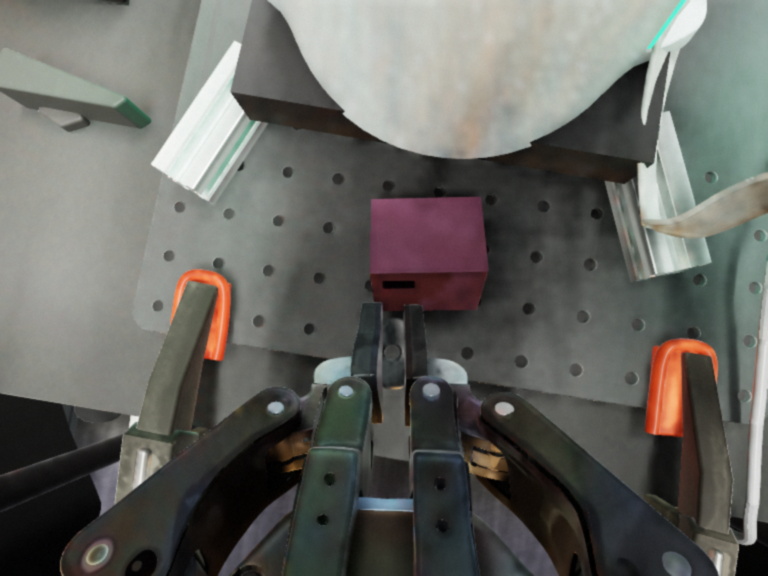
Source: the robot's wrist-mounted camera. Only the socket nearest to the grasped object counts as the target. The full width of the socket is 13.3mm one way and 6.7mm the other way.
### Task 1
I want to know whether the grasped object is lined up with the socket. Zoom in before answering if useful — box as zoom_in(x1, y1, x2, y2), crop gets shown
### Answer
zoom_in(290, 190, 520, 420)
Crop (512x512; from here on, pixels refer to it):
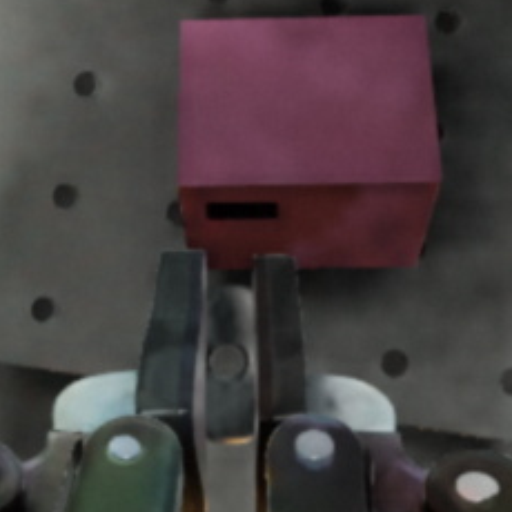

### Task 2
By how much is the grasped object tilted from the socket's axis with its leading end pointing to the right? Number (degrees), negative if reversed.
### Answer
-0.3

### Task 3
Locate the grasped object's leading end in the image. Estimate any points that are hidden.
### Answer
[227, 287]

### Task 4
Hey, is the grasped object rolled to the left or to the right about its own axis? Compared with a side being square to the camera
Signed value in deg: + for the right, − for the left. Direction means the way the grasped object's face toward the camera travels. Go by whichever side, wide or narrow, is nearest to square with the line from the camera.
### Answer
-1.5

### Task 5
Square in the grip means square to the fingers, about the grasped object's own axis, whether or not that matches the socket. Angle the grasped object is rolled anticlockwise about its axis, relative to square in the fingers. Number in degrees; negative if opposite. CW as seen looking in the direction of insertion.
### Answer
0.4

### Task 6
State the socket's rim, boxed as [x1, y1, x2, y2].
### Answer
[204, 201, 278, 219]

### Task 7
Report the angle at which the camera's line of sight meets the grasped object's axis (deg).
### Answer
74.6

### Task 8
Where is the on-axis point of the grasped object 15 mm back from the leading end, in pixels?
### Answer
[227, 376]

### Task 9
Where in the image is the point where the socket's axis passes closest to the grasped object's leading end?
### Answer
[242, 310]

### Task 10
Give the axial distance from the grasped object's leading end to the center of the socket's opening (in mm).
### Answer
20

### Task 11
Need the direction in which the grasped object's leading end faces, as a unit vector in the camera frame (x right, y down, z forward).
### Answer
[0.00, -0.94, 0.33]

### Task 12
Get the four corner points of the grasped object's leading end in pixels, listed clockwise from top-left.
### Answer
[196, 283], [256, 283], [256, 291], [198, 292]

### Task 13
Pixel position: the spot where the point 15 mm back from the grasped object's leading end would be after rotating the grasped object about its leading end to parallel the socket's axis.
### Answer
[227, 373]

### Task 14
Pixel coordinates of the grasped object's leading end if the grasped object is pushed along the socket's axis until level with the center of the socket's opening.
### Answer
[227, 184]

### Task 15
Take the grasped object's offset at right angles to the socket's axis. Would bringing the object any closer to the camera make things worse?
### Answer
Yes

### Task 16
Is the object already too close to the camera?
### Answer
Yes

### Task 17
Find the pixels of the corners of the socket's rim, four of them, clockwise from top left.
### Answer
[204, 202], [278, 201], [277, 218], [206, 219]

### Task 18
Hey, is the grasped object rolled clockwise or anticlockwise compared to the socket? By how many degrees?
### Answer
0.2° clockwise

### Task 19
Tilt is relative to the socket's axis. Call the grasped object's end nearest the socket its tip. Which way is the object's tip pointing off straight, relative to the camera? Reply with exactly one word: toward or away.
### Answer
toward

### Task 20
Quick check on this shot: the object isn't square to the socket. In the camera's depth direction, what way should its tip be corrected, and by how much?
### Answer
Away from the camera, 8.2°

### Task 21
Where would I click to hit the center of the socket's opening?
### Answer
[241, 210]

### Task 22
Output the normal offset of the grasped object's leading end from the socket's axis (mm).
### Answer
10

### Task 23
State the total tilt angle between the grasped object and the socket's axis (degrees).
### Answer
8.2
